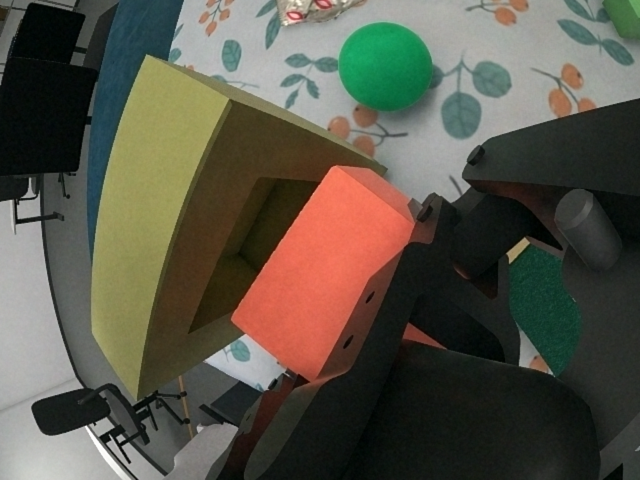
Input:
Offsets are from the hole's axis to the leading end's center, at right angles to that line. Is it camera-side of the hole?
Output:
No.

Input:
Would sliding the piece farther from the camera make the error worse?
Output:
Yes

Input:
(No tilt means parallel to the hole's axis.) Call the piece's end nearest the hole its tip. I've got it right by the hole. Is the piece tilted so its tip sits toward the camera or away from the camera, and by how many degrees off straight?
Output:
Tip toward the camera, 8.2°

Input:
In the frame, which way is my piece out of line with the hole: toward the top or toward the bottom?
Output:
top

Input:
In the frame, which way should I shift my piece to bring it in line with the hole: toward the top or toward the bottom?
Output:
bottom
